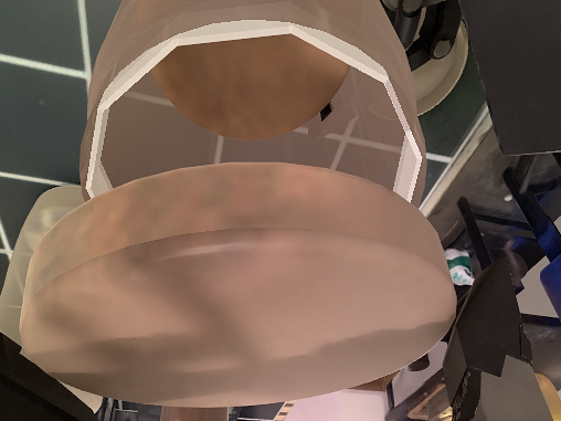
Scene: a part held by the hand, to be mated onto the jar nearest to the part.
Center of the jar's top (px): [255, 209]
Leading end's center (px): [240, 301]
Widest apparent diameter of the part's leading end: 409 px
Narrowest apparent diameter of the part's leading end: 206 px
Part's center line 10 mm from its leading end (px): [243, 334]
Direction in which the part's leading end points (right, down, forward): [-0.08, -0.90, 0.42]
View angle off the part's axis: 62°
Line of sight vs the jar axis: 40°
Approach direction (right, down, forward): [-0.02, -0.81, 0.58]
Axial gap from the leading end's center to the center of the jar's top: 29.2 mm
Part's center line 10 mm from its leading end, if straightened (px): [240, 331]
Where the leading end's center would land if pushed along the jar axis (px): [241, 230]

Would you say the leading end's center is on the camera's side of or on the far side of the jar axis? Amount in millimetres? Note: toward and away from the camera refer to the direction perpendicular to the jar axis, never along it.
8.5 mm to the far side

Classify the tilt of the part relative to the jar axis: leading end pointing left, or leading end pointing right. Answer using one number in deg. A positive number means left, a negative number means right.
4

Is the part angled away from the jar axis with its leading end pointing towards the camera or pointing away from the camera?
Towards

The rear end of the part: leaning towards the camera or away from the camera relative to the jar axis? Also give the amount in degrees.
10° away
